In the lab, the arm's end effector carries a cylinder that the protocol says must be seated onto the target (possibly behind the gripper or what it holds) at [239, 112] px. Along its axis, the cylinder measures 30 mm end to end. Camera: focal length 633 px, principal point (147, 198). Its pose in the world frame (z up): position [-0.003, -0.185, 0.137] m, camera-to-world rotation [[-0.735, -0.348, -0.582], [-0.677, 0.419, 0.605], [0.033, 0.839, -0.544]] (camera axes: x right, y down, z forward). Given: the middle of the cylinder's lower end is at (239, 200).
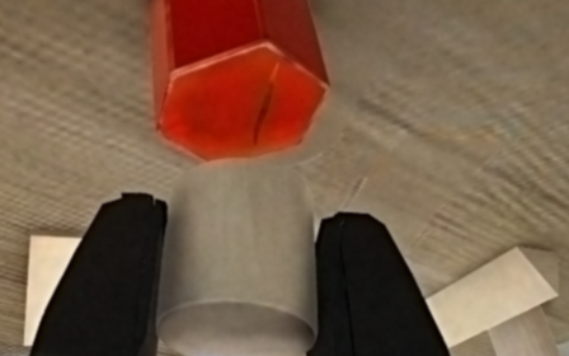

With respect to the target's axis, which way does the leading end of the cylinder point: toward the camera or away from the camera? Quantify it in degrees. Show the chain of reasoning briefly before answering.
If it were straight, the cylinder would be seen about 58° from end-on
It's seen about 55° from end-on
Its tail end leans 58 - 55 = 3° toward the camera, so its leading end points away from the camera
=> Away, 3 degrees

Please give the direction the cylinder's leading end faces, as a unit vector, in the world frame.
[-0.13, -0.08, -0.99]

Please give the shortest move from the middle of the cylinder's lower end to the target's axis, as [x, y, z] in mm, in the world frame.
[-3.2, -0.8, 0.0]

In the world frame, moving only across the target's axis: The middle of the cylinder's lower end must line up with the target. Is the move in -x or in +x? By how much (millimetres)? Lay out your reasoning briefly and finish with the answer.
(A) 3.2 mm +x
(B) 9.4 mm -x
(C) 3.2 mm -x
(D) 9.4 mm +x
Move right ≈ 2.5 mm, along [-0.58, -0.81, 0.00]
Move away from the camera ≈ 2.1 mm, along [-0.81, 0.58, 0.00]
x: 2.5 × -0.58 + 2.1 × -0.81 = -3.2 mm
=> C

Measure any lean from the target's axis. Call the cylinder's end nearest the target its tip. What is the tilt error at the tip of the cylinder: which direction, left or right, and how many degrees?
Right, 8°

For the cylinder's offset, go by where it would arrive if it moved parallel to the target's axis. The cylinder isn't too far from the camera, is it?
No, it isn't.

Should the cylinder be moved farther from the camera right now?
Yes

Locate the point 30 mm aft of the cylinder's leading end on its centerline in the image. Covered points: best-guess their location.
(234, 337)

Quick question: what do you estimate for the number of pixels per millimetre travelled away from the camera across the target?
2.8

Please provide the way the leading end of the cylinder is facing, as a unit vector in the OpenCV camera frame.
[0.12, -0.82, 0.56]

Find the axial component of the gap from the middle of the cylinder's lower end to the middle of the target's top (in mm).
25.0 mm

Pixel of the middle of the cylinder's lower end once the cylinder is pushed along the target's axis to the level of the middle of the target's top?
(227, 108)
